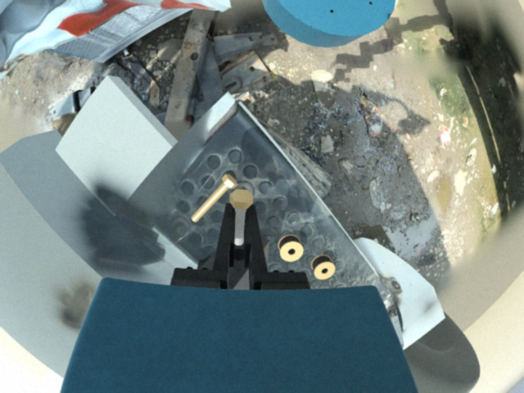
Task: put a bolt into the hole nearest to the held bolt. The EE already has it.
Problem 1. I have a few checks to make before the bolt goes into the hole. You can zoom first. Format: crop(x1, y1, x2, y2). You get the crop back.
crop(180, 180, 280, 280)
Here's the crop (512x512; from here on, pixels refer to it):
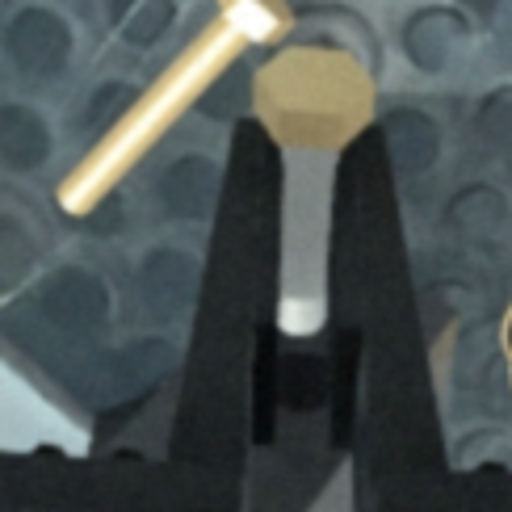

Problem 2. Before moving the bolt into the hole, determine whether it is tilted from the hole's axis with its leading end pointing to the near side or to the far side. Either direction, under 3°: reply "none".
none

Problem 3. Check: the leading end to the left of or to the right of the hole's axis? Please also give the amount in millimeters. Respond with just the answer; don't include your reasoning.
0.6 mm left

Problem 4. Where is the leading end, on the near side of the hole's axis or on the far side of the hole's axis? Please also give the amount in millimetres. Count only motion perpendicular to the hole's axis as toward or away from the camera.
1.8 mm to the far side
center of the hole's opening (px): (301, 381)
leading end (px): (299, 317)
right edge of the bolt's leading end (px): (325, 318)
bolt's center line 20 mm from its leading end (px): (305, 223)
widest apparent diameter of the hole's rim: 78 px
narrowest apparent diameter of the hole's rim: 60 px
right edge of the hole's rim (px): (340, 382)
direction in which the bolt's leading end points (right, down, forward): [-0.10, 0.79, 0.60]
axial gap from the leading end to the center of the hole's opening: 13.5 mm
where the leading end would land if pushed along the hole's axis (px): (298, 372)
